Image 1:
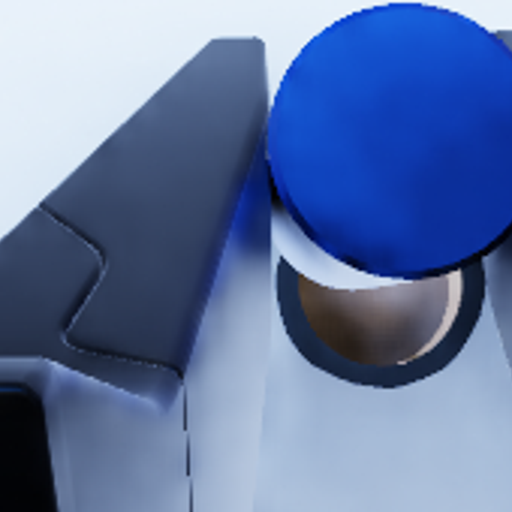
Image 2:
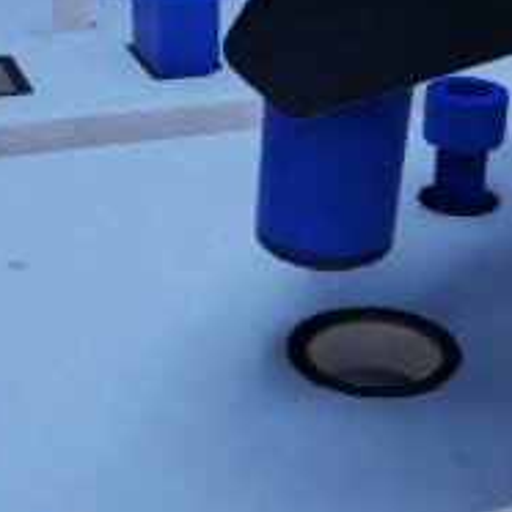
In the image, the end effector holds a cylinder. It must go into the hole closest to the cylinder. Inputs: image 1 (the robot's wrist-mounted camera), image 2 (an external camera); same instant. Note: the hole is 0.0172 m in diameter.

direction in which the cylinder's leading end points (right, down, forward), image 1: [-0.05, 0.21, 0.98]
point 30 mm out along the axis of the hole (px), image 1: [430, 253]
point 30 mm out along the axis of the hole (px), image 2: [388, 127]
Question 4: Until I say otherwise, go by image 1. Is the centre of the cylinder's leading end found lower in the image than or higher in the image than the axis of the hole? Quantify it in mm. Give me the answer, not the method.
higher, 6 mm
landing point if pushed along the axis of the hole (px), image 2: [318, 363]
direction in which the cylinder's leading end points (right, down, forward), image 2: [-0.10, 0.86, 0.50]
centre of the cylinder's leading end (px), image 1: [352, 201]
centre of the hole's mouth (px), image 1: [381, 283]
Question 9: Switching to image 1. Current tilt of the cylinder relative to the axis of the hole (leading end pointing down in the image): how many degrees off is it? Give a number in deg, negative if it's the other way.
-4
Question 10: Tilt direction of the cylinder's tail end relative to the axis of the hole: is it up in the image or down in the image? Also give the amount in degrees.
down, 4 degrees
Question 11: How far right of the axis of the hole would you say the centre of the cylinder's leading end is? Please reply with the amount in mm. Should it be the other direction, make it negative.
-5
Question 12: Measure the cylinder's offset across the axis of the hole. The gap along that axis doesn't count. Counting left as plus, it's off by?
5 mm
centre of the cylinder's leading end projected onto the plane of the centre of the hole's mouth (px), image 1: [332, 224]
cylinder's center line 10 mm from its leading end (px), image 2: [331, 161]
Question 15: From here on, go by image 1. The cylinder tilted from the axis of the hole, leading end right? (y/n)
yes
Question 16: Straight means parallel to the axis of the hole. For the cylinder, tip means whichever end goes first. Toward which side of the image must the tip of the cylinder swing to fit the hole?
Left
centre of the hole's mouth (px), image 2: [374, 349]
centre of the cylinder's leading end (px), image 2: [323, 237]
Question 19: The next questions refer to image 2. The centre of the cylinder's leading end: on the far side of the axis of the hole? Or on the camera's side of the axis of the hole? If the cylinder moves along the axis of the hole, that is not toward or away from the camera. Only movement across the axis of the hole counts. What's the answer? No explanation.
camera's side
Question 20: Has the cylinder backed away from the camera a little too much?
No
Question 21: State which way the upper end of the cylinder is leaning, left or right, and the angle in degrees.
Right, 3 degrees
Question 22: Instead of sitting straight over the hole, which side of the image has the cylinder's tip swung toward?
Left
